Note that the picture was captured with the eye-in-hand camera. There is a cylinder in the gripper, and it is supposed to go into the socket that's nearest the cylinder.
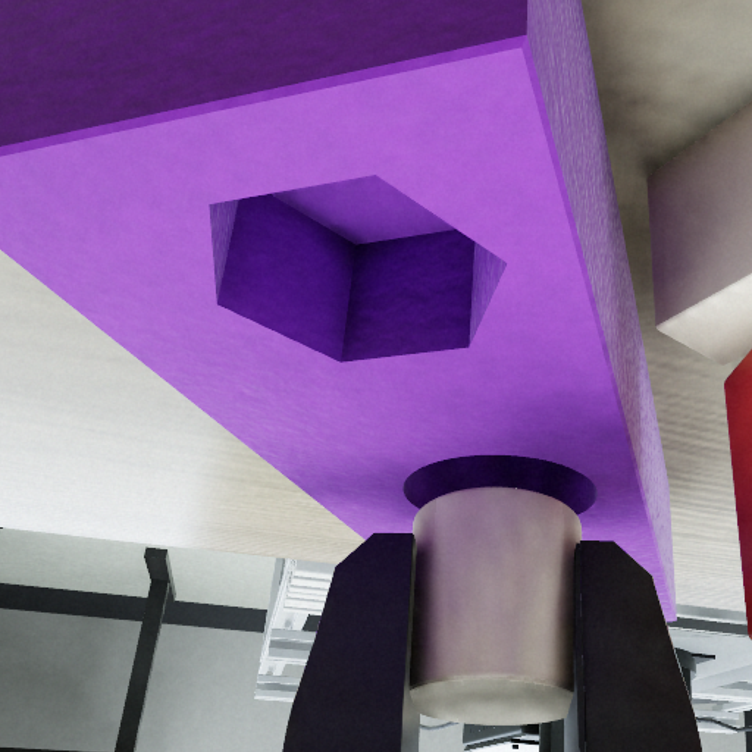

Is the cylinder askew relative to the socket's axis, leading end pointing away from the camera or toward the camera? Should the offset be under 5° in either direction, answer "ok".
Away

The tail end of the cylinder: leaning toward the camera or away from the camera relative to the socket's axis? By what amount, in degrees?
Toward, 6.7°
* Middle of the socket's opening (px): (499, 495)
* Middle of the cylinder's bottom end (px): (497, 525)
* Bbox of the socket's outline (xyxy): [403, 454, 597, 527]
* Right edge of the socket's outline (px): (596, 498)
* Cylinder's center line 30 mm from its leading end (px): (493, 700)
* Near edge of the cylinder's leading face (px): (498, 484)
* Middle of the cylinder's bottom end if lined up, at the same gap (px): (499, 521)
